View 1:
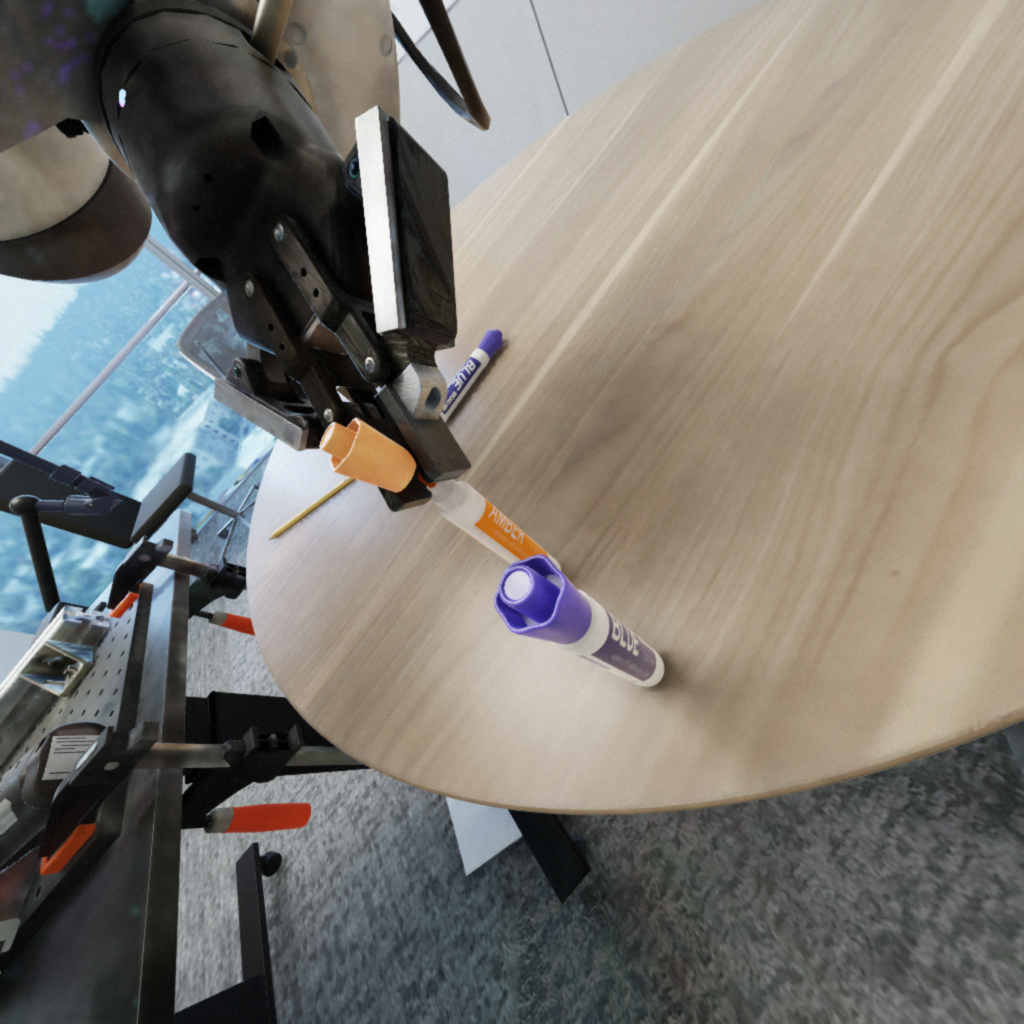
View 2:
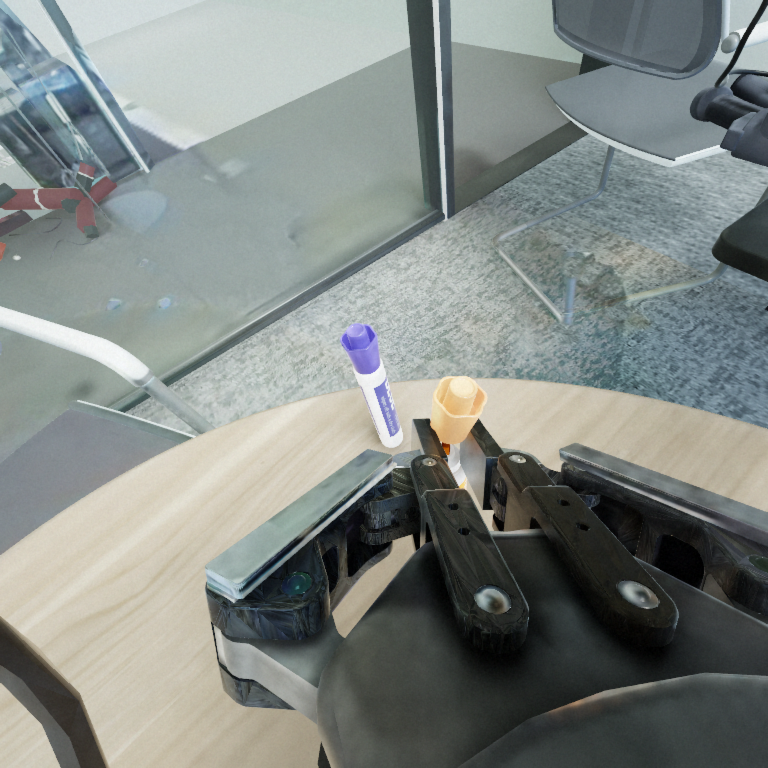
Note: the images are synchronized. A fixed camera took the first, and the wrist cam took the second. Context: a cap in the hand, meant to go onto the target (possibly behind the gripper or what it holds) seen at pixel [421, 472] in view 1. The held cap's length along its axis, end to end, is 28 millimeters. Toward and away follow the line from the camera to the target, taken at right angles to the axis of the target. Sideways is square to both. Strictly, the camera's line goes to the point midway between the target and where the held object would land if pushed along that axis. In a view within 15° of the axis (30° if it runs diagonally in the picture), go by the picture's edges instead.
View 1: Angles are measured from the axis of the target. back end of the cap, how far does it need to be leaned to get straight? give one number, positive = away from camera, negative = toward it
-6°
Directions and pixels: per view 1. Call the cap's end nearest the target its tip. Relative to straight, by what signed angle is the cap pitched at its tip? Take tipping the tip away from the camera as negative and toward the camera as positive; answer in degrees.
+6°
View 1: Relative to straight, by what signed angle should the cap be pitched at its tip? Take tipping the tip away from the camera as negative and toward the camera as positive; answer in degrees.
-6°
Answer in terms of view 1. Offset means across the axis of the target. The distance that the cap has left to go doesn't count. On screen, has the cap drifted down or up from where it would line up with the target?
Down
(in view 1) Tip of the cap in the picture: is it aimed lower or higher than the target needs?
higher
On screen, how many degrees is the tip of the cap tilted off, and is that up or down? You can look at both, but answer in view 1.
10°, up
